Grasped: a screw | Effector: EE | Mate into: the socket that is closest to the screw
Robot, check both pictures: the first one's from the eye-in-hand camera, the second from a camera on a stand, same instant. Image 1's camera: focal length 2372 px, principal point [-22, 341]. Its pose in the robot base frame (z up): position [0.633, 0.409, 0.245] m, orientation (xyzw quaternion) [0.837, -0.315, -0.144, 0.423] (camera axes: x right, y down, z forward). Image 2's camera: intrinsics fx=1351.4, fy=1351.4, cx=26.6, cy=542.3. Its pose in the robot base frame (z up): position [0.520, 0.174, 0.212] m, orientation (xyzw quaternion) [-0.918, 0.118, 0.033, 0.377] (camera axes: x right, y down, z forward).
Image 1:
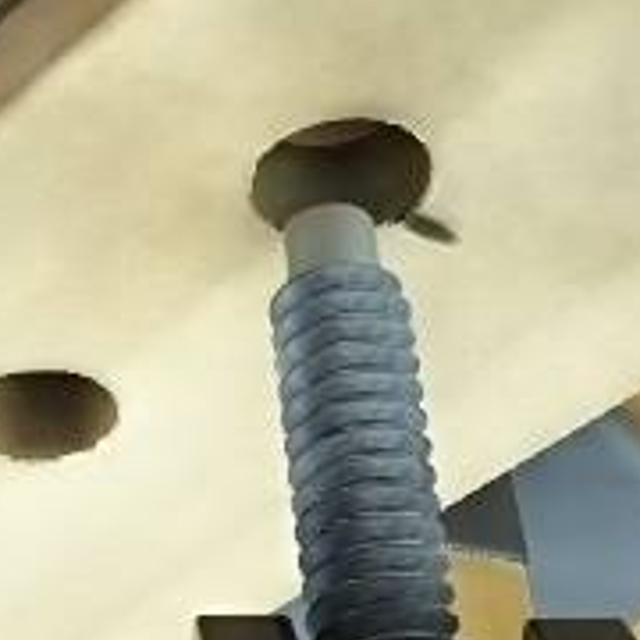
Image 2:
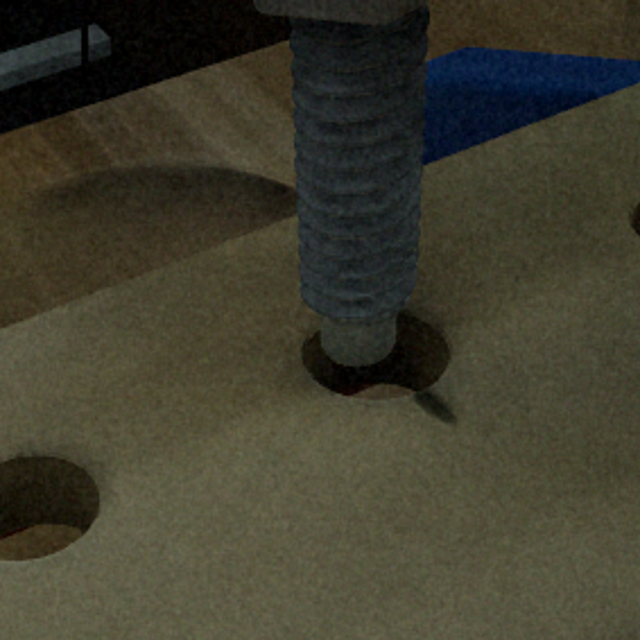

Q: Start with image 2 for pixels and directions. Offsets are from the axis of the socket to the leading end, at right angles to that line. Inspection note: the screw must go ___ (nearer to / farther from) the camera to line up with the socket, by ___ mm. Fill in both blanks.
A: Farther from, 1.9 mm
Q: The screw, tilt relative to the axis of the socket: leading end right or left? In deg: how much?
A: 1 degree right
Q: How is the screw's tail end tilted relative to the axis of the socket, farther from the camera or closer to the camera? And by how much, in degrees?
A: 5 degrees closer
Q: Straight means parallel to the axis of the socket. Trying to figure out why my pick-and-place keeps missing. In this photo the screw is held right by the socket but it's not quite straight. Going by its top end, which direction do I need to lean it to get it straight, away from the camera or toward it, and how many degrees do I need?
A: Away from the camera, 5°
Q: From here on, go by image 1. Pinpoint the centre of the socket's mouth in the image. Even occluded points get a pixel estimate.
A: [342, 181]
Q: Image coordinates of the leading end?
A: [327, 225]
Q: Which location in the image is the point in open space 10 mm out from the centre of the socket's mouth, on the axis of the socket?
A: [357, 278]
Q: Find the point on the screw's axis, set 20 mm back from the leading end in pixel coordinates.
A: [357, 443]
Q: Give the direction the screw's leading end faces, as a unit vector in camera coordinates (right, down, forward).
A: [-0.03, -0.85, 0.52]
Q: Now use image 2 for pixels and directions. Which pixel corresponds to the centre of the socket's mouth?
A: [376, 352]
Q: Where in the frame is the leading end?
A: [358, 343]
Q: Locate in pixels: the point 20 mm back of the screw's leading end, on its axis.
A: [358, 181]
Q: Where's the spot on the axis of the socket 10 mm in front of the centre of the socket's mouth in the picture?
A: [380, 271]
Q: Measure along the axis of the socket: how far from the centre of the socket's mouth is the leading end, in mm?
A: 2.6 mm
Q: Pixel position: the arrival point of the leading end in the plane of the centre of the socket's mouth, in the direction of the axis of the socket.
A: [357, 363]
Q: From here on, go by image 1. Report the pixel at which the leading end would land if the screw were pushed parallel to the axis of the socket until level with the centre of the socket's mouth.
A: [324, 200]
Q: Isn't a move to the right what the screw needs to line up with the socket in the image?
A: Yes
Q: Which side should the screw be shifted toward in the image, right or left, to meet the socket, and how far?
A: Right, 1.6 mm
